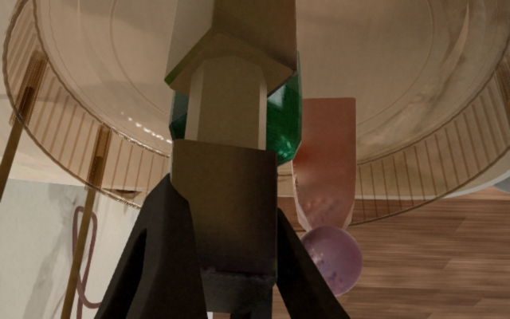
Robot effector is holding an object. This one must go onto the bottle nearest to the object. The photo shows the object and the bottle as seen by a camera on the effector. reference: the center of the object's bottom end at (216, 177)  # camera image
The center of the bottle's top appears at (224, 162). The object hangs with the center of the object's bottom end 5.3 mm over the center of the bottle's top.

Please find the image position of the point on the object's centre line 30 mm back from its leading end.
(212, 279)

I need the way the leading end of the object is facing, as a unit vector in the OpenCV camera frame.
[-0.01, -0.81, 0.58]

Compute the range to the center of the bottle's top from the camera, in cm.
15.3 cm

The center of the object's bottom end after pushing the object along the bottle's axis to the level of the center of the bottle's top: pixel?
(217, 161)

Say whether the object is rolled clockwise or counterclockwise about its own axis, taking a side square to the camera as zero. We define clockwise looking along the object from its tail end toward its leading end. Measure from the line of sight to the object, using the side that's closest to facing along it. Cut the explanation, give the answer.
clockwise

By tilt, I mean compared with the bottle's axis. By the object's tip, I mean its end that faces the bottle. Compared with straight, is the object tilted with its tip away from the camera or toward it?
It's tilted with its tip away from the camera.
